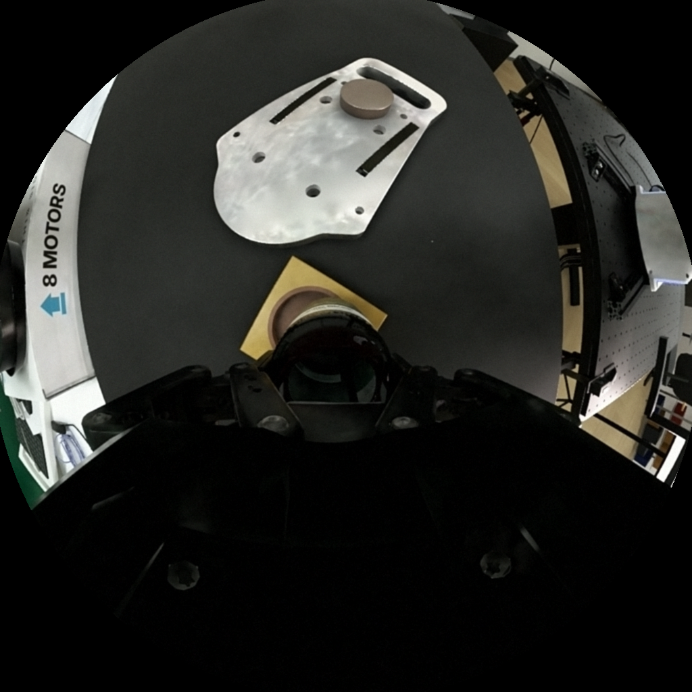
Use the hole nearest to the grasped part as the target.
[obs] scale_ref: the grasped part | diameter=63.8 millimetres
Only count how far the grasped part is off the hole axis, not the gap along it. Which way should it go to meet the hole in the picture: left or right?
Left

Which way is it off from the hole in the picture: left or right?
Right

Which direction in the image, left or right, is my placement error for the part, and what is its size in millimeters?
Right, 17.1 mm

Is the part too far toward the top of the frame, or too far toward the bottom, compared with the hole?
Too far toward the bottom

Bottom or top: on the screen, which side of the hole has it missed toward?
bottom

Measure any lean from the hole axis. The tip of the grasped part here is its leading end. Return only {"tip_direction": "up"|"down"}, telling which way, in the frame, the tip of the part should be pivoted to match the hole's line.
{"tip_direction": "down"}

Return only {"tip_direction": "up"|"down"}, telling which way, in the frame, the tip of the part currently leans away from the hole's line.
{"tip_direction": "up"}

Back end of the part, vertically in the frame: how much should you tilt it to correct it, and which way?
5°, up
